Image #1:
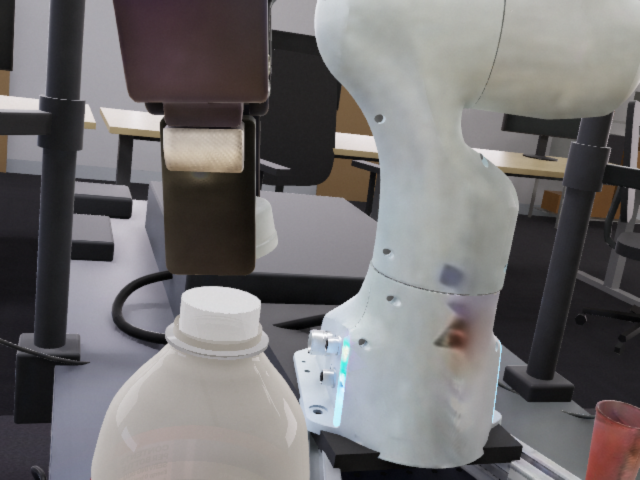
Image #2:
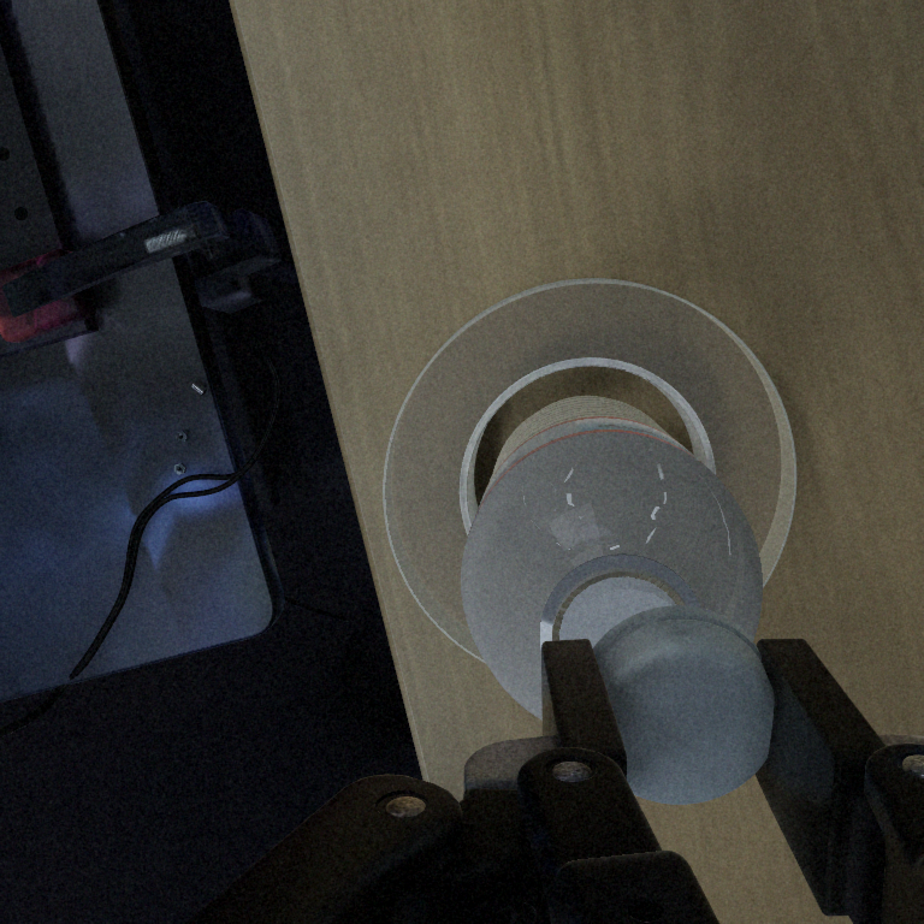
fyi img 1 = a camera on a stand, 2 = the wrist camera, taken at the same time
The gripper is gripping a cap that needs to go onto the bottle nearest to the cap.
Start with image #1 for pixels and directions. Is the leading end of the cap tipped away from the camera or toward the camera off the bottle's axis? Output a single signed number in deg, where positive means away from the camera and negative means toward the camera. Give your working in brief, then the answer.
If it were straight, the cap would be seen about 75° from end-on
It's seen about 72° from end-on
Its tail end leans 75 - 72 = 3° toward the camera, so its leading end points away from the camera
So: 3
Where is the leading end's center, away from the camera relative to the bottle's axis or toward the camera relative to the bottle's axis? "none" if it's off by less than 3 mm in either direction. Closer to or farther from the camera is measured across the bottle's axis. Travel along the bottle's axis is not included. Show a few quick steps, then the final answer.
Image #1: leading end at [225, 249], bottle at [221, 298]
Image #2: leading end at [671, 686], bottle at [626, 654]
Let g be the gap along the axis, d the offset away from image #1's camera, and s the offset to the right in image #1
s ≈ -0.3 mm
In image #1 it looks 13.2 mm out along the axis: 0.95 g + 0.33 d = 13.2
In image #2 it looks 5.5 mm across the axis (right is positive): -0.98 d + 0.2 s = 5.5
Solving: g = 15.9 mm, d = -5.7 mm
So: toward
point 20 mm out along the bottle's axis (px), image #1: [229, 229]
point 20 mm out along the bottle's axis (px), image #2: [636, 694]
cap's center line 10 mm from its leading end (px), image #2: [683, 725]
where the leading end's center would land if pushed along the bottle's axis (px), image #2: [661, 655]
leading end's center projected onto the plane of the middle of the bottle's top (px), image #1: [219, 305]
